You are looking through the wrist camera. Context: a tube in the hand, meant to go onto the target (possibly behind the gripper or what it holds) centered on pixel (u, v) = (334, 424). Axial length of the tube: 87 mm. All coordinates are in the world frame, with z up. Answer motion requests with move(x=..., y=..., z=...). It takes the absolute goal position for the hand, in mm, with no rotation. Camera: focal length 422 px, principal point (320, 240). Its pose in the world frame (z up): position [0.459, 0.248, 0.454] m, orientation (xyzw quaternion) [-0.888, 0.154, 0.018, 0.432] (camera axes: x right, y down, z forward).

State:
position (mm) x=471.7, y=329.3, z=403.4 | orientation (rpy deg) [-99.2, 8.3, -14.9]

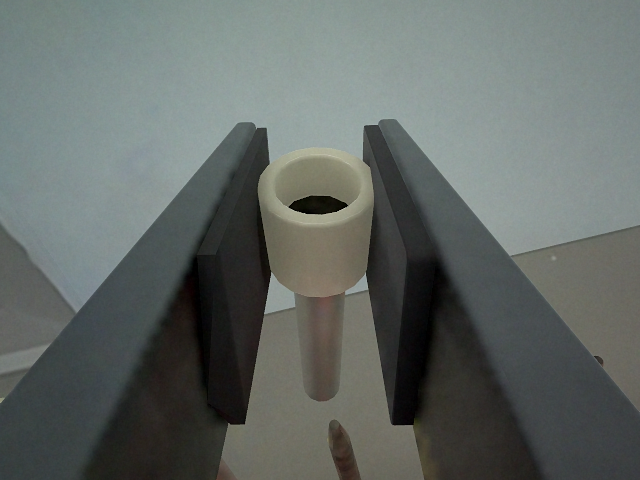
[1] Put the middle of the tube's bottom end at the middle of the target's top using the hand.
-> move(x=471.7, y=329.3, z=375.4)
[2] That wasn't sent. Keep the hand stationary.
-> move(x=471.7, y=329.3, z=403.4)
